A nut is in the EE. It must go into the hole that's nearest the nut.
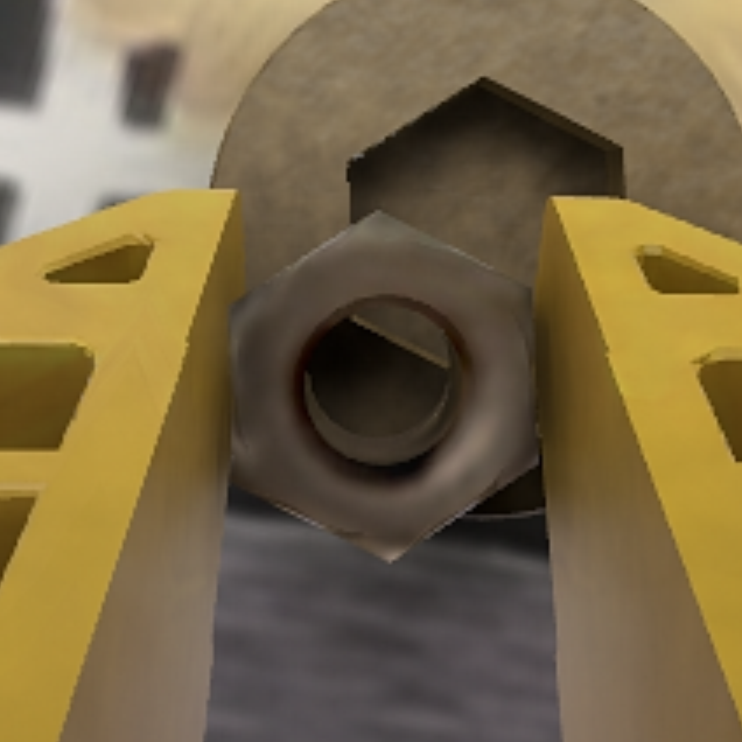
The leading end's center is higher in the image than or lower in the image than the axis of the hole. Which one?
Lower
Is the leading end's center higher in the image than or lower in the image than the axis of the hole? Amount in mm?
Lower, 9.0 mm
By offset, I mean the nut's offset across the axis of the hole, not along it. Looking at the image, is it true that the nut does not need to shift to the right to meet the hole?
No
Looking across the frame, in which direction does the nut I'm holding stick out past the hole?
To the left.
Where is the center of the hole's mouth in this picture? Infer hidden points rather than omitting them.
(489, 232)
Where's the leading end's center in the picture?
(379, 366)
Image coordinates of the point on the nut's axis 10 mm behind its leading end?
(383, 381)
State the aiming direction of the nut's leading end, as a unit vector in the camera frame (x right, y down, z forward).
[-0.10, 0.10, 0.99]
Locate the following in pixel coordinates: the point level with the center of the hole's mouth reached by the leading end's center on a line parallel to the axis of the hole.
(378, 363)
